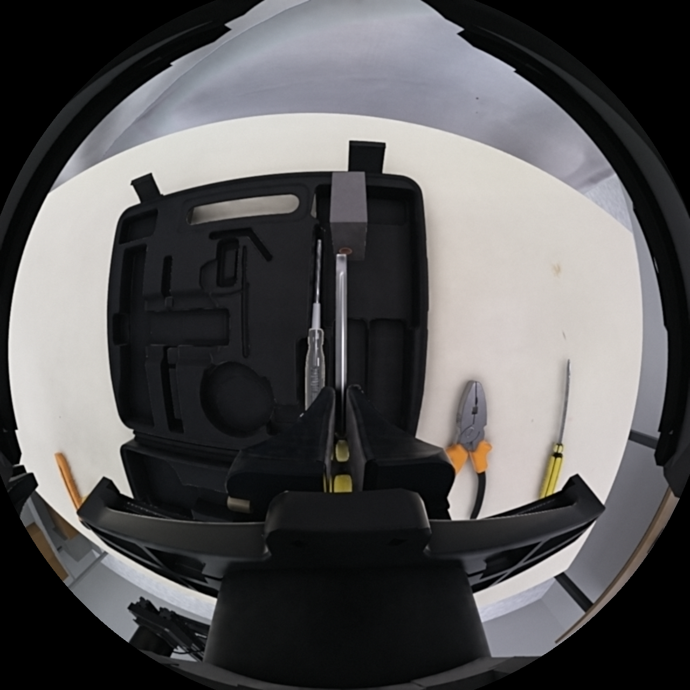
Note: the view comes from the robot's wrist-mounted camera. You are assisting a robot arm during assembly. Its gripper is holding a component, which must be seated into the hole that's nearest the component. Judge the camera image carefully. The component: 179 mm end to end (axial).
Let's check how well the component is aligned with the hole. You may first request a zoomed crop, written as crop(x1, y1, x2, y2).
crop(290, 210, 390, 310)
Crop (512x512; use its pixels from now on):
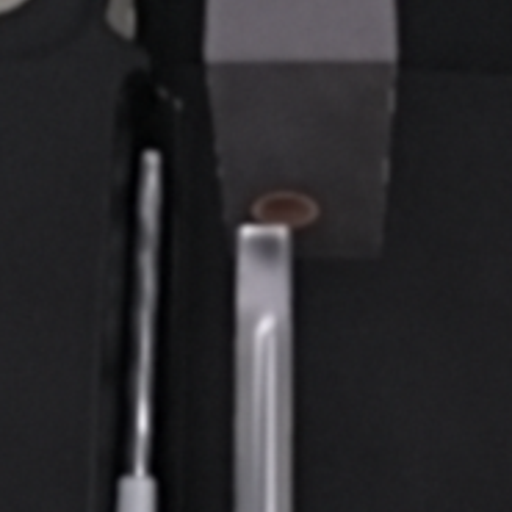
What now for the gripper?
Swing the component's tail end 10 deg closer to the camera, pivoting on its leading end. Move the component 2 mm right and 4 mm farther from the camera. Then slide it straight in.
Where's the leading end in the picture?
(264, 229)
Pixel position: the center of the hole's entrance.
(285, 210)
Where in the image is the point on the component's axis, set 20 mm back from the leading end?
(263, 424)
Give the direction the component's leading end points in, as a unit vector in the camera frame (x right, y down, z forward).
[0.00, -1.00, 0.03]
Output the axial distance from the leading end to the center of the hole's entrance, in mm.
5 mm
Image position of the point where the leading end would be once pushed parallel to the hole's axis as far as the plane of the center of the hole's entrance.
(264, 191)
